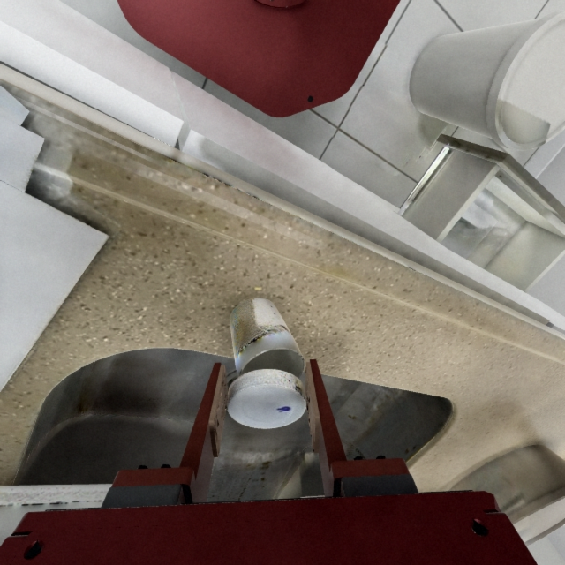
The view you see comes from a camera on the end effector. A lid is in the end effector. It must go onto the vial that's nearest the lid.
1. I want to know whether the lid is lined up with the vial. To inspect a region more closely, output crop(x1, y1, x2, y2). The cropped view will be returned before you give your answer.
crop(170, 290, 340, 460)
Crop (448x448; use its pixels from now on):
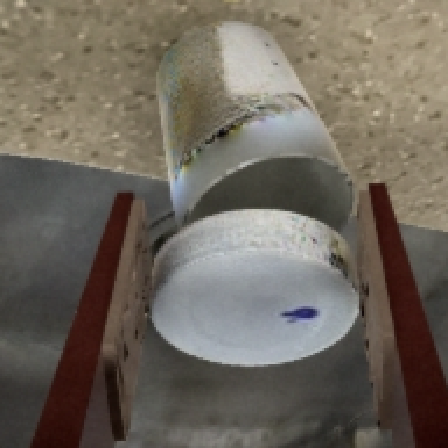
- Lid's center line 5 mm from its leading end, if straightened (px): x=261, y=290
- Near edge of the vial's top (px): x=252, y=160
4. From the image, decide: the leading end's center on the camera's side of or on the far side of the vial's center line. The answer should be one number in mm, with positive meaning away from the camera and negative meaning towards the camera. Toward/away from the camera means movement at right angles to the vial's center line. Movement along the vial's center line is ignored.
+5.3
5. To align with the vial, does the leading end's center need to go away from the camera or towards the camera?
Towards
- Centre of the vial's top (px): x=270, y=220
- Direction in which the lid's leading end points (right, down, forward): [-0.04, -0.61, 0.79]
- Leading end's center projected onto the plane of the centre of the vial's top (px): x=247, y=244
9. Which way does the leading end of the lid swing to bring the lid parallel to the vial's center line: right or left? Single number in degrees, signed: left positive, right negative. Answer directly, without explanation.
+14
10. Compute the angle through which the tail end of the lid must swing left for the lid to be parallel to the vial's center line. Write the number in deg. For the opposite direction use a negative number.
-14
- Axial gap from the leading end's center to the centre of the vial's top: 7.1 mm
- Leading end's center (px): x=255, y=271
